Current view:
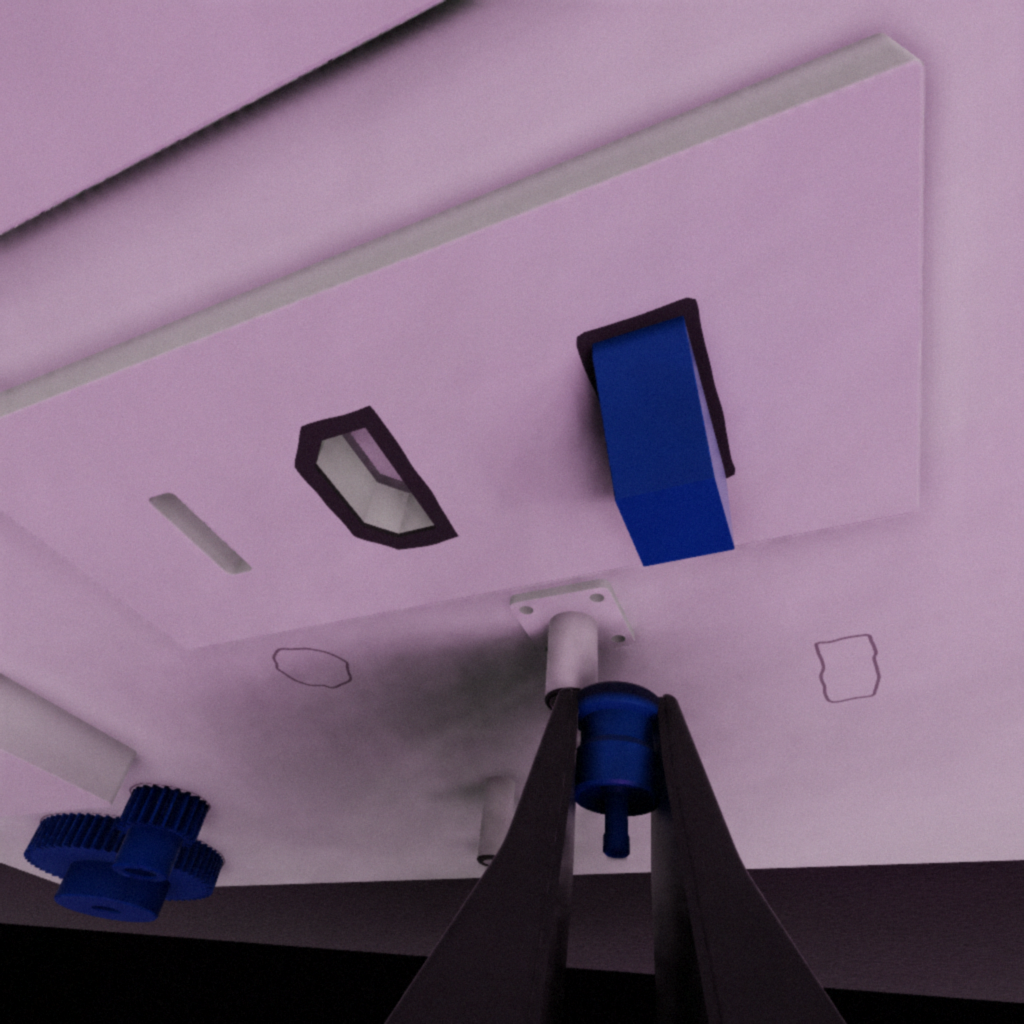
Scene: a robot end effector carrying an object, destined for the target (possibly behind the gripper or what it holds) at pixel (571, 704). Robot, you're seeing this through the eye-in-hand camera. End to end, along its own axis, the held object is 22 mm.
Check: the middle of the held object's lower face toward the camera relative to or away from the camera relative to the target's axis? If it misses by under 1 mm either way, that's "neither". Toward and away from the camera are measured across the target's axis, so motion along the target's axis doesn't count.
toward

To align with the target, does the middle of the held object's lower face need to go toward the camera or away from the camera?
away

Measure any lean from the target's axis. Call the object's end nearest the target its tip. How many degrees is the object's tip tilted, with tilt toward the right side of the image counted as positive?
2°

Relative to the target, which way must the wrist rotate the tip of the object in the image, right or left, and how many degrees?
Left, 2 degrees
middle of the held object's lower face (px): (616, 702)
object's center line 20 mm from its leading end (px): (616, 841)
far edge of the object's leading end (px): (615, 723)
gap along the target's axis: 1 mm
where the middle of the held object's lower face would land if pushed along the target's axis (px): (616, 699)
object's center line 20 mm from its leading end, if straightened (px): (620, 841)
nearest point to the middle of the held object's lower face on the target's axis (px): (571, 707)
